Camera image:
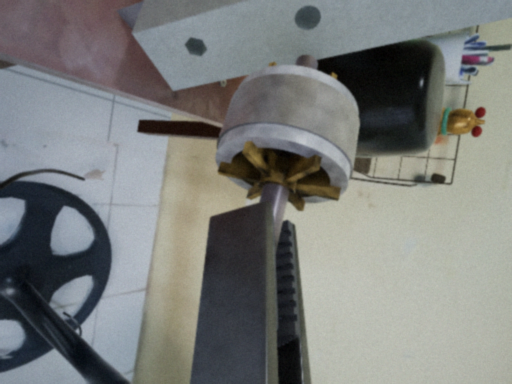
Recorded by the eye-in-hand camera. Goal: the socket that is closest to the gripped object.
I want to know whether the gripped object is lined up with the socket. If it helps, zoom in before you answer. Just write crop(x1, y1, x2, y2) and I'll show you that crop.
crop(210, 0, 400, 190)
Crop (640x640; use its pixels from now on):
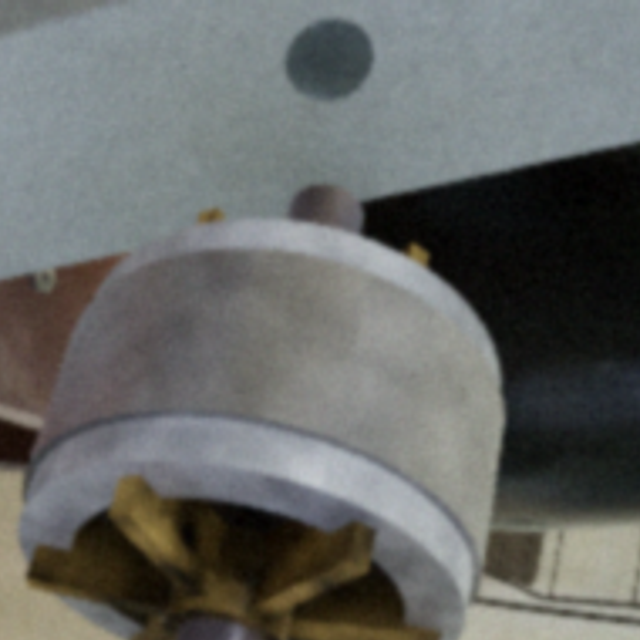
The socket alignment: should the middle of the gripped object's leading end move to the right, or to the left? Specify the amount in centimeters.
Right, 0.07 cm
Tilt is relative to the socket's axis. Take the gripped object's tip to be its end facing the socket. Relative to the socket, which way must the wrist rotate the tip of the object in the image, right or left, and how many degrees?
Left, 10.7 degrees
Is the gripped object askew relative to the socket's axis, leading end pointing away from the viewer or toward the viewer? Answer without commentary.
Toward
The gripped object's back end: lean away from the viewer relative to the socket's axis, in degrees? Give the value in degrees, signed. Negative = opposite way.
+3.7
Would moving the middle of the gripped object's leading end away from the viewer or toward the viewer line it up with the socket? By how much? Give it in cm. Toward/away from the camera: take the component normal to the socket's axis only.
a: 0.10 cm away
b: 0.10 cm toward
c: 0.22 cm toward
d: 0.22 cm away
d
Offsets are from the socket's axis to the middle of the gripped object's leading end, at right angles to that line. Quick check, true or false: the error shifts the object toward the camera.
True
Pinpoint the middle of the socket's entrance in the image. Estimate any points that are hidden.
[329, 61]
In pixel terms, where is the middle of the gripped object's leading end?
[326, 213]
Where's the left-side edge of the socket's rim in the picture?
[285, 65]
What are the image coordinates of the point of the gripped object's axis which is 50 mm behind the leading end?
[247, 538]
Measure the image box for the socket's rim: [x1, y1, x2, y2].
[286, 18, 373, 100]
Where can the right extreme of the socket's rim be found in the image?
[374, 57]
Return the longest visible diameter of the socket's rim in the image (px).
91 px
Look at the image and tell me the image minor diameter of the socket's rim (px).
80 px
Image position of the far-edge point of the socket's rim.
[329, 101]
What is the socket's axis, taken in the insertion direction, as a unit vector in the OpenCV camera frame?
[0.07, -0.88, 0.47]
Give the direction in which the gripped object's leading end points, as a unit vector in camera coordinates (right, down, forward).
[0.24, -0.89, 0.38]
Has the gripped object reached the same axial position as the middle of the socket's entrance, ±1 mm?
No
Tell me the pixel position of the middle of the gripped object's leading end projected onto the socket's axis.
[331, 227]
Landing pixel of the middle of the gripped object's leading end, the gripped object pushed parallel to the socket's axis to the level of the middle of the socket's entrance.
[324, 47]
